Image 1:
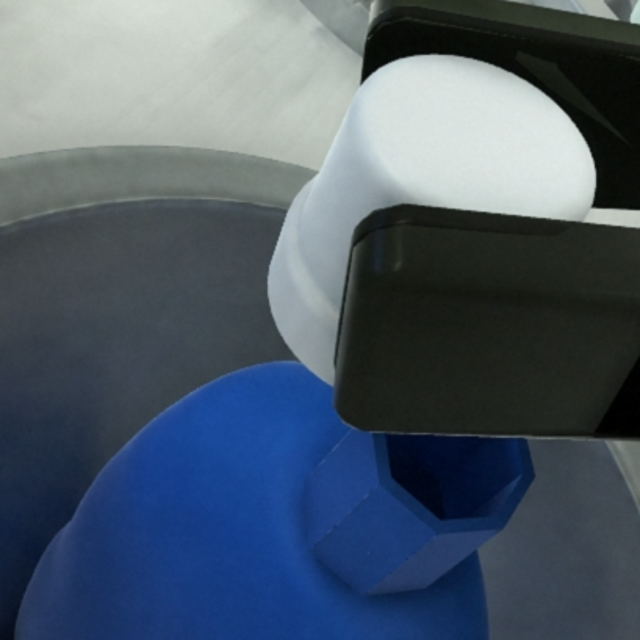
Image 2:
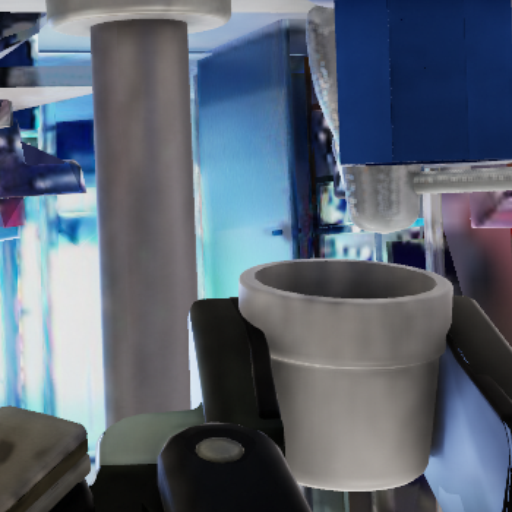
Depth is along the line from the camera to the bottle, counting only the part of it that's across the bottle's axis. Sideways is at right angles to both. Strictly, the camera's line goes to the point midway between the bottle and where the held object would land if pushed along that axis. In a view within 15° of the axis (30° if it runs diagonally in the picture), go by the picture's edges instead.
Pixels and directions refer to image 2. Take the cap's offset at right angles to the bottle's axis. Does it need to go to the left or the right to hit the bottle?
right

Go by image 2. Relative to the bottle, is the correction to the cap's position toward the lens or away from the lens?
Toward the lens

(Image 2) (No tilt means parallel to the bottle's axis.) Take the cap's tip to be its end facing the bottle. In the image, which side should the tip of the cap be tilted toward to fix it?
Left

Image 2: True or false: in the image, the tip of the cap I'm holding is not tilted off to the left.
True

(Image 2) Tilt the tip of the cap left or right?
Left

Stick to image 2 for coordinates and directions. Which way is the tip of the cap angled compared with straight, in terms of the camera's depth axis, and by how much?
Toward the camera, 8.5°

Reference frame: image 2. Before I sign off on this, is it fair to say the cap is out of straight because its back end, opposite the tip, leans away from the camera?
Yes

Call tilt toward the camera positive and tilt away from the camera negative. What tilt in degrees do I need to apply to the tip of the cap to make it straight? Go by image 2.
-8.5°
